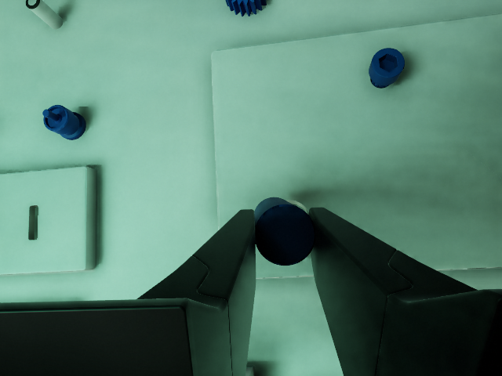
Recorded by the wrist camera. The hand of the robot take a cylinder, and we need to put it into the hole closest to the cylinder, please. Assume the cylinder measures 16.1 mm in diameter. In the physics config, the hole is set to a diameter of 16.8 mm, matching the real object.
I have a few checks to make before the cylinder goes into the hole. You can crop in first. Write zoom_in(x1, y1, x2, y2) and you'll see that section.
zoom_in(210, 150, 330, 270)
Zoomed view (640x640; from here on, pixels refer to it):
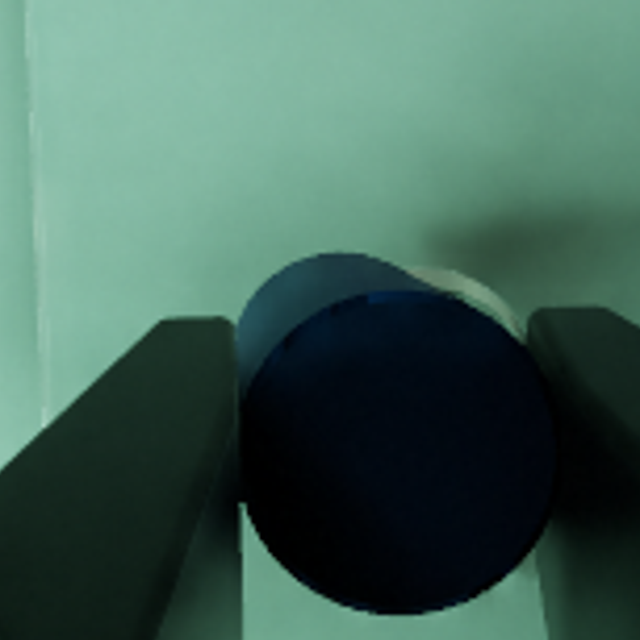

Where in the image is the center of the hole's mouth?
(424, 373)

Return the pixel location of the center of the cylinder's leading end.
(340, 361)

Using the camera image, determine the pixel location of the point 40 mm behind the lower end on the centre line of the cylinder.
(385, 430)

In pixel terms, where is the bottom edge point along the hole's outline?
(425, 480)

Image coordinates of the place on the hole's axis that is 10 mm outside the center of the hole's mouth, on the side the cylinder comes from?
(418, 365)

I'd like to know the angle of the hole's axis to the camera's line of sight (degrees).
4.5°

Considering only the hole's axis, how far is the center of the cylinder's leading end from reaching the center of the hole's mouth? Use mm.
Hard to tell from nearly end-on: roughly 3 to 20 mm. A look from the side would settle it.

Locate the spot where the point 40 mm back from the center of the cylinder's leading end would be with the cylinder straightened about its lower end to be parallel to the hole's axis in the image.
(276, 309)

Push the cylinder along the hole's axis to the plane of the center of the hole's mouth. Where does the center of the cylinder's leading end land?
(356, 374)

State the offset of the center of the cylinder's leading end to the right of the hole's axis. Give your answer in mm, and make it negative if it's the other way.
-5

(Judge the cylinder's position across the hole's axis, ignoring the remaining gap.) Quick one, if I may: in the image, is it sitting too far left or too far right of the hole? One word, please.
left

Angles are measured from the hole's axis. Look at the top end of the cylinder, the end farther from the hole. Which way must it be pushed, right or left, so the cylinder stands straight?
Left

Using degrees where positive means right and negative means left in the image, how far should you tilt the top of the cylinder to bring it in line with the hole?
-8.2°

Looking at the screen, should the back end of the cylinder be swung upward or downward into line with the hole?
upward
